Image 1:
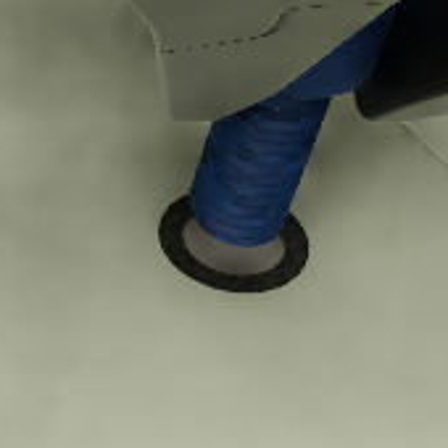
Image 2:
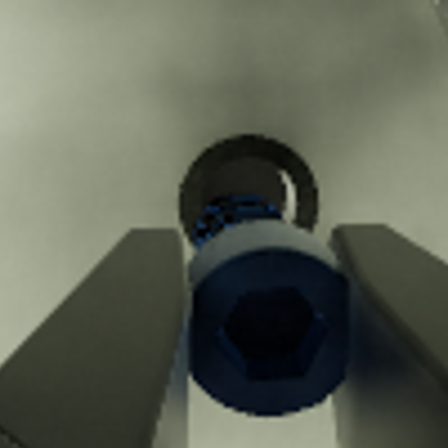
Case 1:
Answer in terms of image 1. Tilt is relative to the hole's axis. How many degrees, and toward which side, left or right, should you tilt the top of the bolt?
4 degrees, left

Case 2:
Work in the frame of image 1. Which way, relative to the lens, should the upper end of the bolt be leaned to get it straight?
Away from the lens

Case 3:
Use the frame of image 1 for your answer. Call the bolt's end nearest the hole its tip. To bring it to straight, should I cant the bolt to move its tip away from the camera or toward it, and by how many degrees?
Tip toward the camera, 6°

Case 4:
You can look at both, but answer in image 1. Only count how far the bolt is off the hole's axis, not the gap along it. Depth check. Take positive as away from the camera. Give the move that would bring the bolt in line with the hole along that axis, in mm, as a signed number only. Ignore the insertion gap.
+2.4
